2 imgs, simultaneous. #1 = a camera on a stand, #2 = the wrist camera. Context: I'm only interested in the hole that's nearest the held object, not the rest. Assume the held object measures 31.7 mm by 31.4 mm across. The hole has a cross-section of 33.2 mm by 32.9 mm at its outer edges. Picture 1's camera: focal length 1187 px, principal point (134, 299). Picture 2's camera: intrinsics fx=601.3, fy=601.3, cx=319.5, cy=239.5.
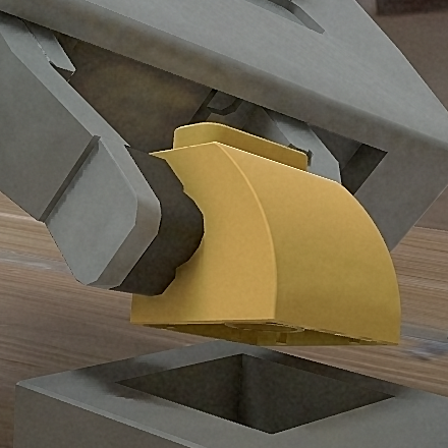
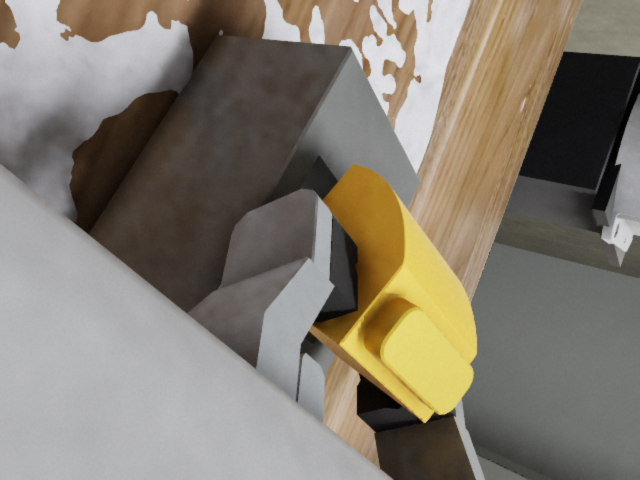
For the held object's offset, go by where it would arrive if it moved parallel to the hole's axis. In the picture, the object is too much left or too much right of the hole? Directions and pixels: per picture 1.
Too much right
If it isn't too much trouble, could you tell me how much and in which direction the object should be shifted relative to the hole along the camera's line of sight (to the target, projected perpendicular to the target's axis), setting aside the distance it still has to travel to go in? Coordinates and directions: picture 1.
2 mm toward the camera
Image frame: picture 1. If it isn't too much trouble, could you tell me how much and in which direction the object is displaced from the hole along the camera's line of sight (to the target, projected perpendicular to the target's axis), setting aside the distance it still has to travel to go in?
2 mm away from the camera
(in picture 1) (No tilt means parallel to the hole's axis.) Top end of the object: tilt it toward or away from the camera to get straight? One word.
toward
